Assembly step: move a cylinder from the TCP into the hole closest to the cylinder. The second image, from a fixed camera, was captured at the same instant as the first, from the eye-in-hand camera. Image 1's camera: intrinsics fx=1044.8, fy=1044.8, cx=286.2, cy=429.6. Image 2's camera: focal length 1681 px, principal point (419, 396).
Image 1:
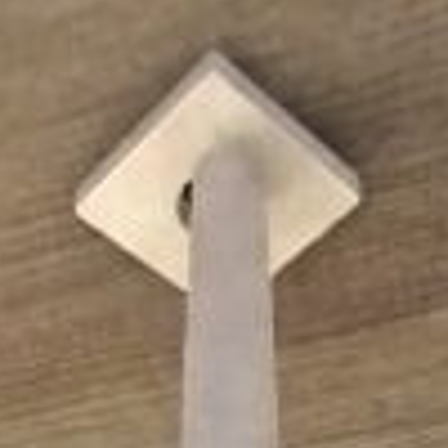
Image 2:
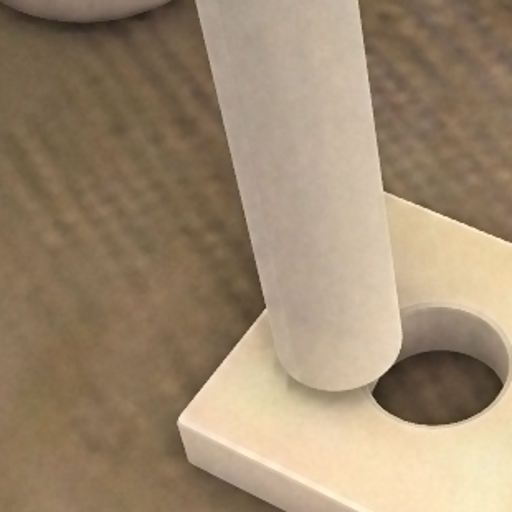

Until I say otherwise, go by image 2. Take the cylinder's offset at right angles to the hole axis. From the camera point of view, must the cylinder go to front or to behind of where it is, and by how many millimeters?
To front, 1.4 mm
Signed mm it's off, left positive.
11.0 mm
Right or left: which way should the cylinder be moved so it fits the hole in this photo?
right
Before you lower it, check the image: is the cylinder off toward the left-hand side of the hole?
Yes
